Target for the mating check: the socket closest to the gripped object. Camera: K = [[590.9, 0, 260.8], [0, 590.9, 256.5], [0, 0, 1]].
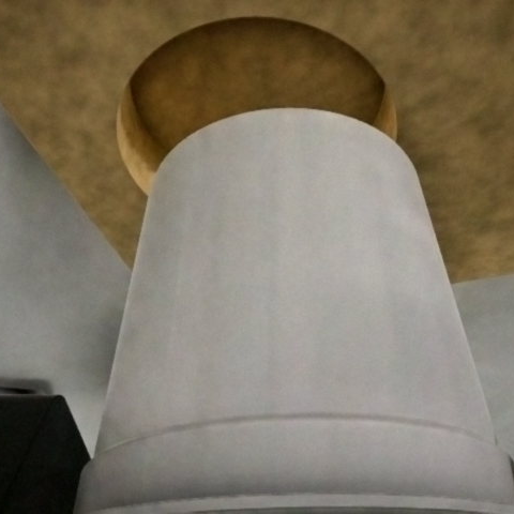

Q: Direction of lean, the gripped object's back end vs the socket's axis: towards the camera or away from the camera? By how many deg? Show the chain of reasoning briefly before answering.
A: Leading end at (283, 203)
30 mm back along its center line: (291, 412)
If it were straight, that would be at (288, 402)
The difference has a component of 11.8 px away from the camera
At about 3.92 px/mm, that's 11.8 / 3.92 = 3.0 mm
Its back end leans asin(3.0 / 30) = 6° that way, so its leading end points towards the camera
Answer: away, 6°
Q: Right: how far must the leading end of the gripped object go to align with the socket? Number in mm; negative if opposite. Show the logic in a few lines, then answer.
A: Leading end at (283, 203), socket at (256, 147)
Gap along the axis ≈ 15.9 mm
Pushed straight in, it lands at (281, 131)
Its miss has a component of 24.9 px right
Scale that way ≈ 6.26 px/mm
Offset = 24.9 / 6.26 = 4.0 mm
Answer: -4.0
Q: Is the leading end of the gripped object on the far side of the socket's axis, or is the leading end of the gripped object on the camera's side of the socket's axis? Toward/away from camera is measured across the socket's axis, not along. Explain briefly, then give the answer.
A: Leading end at (283, 203), socket at (256, 147)
Gap along the axis ≈ 15.9 mm
Pushed straight in, it lands at (281, 131)
Its miss has a component of 15.8 px towards the camera
Scale that way ≈ 4.92 px/mm
Offset = 15.8 / 4.92 = 3.2 mm
Answer: camera's side
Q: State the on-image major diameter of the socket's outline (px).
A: 280 px
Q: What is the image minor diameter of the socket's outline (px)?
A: 220 px
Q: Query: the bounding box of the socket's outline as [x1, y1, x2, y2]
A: [116, 16, 396, 237]
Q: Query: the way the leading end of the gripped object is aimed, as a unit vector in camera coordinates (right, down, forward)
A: [-0.01, -0.83, 0.55]
